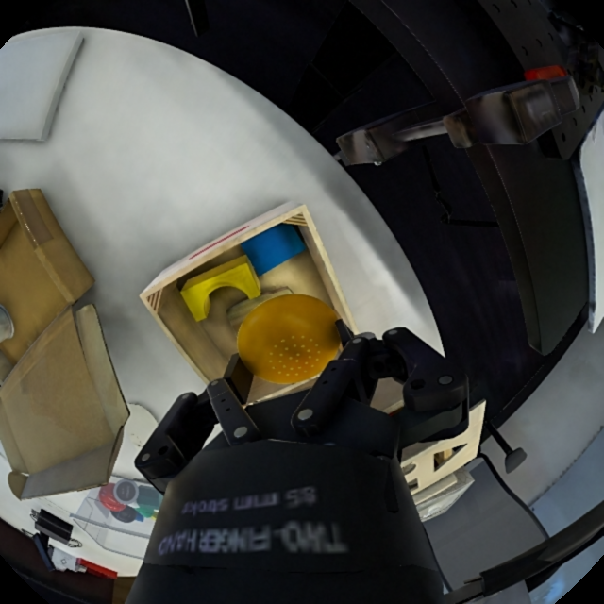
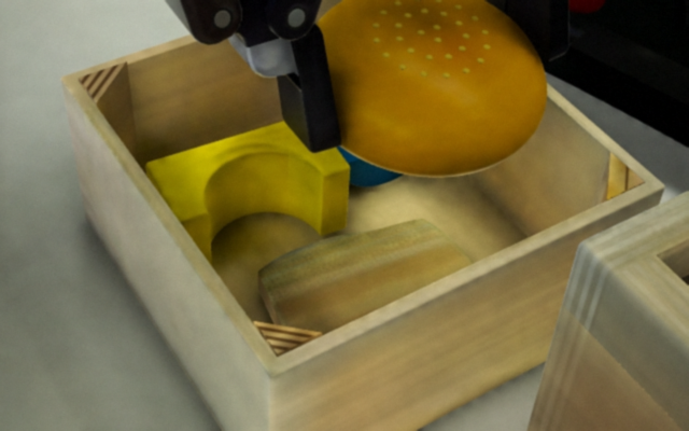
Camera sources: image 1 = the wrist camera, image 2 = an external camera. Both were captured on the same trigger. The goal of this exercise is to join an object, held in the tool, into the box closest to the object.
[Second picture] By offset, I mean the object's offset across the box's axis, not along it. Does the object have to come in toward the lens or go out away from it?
in
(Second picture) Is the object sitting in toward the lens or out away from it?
out
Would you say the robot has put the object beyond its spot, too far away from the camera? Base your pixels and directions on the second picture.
Yes
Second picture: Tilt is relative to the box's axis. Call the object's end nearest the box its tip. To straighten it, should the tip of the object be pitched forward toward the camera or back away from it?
The tip should be pitched forward toward the camera.
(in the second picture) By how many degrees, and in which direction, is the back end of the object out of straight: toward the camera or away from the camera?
5°, toward the camera
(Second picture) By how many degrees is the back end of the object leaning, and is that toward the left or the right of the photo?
3°, toward the right.
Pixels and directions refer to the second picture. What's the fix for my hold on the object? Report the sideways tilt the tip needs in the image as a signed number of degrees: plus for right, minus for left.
3°
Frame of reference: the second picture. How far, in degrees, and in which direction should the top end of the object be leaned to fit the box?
3° to the left
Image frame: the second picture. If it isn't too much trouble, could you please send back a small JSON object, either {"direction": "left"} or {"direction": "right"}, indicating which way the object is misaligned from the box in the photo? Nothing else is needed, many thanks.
{"direction": "right"}
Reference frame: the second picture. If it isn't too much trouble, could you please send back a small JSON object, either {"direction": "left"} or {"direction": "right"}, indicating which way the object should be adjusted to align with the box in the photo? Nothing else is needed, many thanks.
{"direction": "left"}
